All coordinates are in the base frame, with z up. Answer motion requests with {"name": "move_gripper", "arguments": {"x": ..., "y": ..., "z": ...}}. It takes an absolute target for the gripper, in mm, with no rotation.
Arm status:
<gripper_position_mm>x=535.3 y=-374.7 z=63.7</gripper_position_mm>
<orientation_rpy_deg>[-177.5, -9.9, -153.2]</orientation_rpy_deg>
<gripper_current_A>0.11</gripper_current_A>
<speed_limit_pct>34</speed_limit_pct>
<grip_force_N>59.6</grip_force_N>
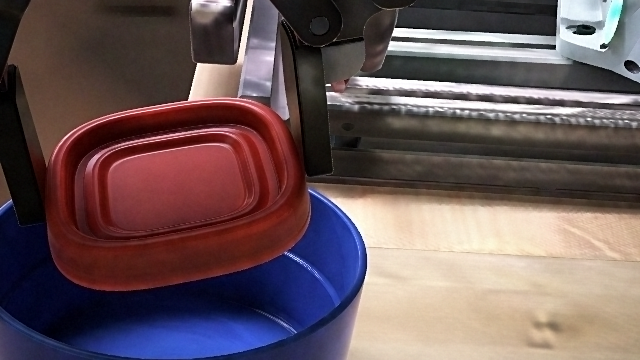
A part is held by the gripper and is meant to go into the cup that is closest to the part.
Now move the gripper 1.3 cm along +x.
{"name": "move_gripper", "arguments": {"x": 548.3, "y": -374.7, "z": 63.7}}
